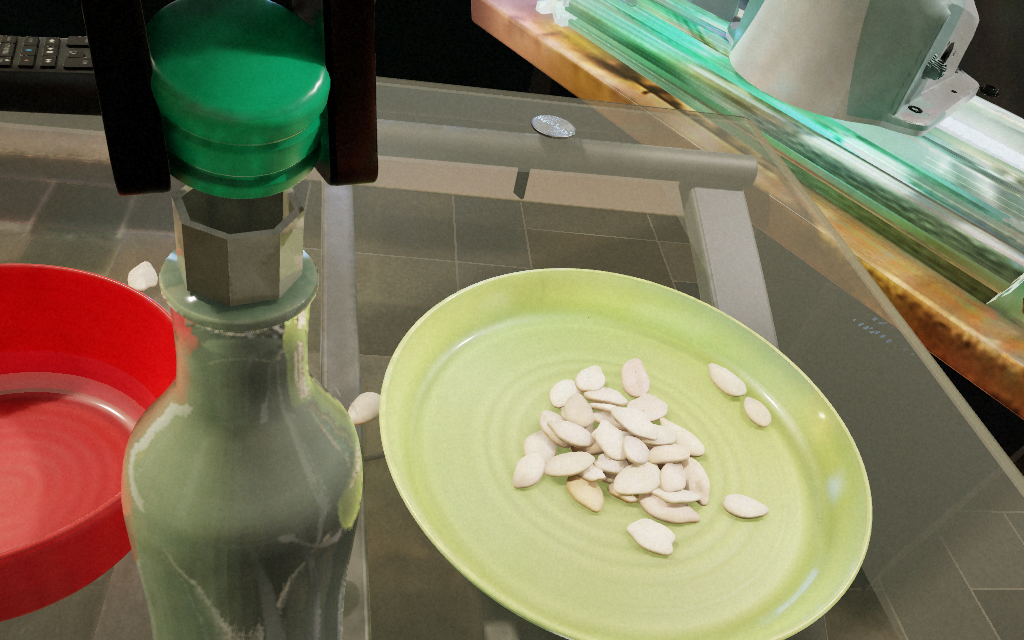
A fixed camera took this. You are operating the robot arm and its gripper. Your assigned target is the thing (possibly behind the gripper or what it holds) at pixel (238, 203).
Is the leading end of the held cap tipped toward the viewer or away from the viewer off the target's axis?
Away
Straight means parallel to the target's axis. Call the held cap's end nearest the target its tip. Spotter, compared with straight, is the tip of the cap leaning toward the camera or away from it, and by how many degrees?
Away from the camera, 19°
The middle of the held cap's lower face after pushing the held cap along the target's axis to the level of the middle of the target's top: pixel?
[238, 202]
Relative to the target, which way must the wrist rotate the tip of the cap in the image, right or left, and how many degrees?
Right, 2 degrees
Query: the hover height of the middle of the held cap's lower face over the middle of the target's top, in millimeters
12 mm
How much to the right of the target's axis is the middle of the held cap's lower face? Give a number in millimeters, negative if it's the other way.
0
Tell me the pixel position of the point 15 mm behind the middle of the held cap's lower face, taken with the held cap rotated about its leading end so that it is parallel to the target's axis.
[233, 37]
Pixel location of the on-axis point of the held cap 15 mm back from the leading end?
[238, 59]
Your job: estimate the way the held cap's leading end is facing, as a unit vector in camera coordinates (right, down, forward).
[-0.29, 0.50, 0.82]
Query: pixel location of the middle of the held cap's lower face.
[236, 133]
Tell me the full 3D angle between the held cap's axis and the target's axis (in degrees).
19 degrees
